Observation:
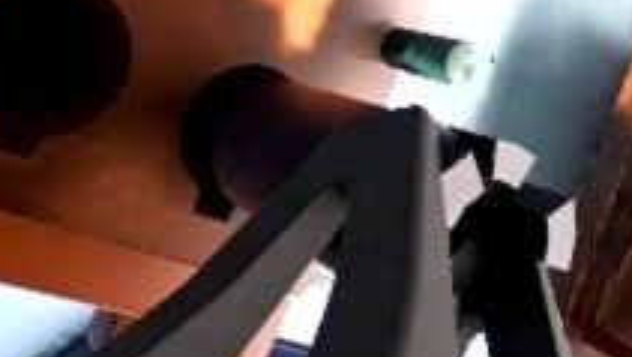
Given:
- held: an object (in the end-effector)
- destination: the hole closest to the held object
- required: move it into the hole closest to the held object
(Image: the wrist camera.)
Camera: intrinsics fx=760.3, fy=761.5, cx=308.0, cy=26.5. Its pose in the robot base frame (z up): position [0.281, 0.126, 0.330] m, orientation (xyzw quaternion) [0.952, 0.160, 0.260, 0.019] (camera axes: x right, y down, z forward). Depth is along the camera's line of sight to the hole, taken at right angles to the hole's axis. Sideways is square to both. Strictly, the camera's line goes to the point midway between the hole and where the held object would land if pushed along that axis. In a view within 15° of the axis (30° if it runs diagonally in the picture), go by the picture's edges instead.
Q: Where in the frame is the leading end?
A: (276, 147)
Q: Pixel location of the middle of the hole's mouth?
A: (244, 143)
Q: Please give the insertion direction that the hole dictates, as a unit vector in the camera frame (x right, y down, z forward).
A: [-0.49, -0.12, 0.86]
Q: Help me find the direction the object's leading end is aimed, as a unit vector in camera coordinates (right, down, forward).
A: [-0.50, -0.08, 0.86]
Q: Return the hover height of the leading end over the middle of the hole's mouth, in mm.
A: 6.6
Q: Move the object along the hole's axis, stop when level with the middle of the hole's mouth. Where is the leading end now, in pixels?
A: (262, 139)
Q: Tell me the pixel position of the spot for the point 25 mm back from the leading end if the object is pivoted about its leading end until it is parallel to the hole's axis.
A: (341, 184)
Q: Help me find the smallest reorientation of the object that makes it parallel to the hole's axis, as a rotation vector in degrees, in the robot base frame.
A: [2, 0, 0]
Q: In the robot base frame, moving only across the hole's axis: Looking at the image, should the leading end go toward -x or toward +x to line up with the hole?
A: -x
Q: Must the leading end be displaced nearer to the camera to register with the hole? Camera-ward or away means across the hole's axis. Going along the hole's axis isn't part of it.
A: Yes
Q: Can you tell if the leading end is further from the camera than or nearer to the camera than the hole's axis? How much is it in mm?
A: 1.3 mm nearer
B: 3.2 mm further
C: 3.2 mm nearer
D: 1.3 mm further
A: B
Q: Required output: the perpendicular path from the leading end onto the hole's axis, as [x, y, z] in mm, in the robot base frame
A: [-3.7, -1.8, 0.0]
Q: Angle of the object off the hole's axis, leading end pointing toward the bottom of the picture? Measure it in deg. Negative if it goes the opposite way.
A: +2
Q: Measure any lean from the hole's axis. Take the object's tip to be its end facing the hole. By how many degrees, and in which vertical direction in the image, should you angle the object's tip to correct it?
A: 2° up
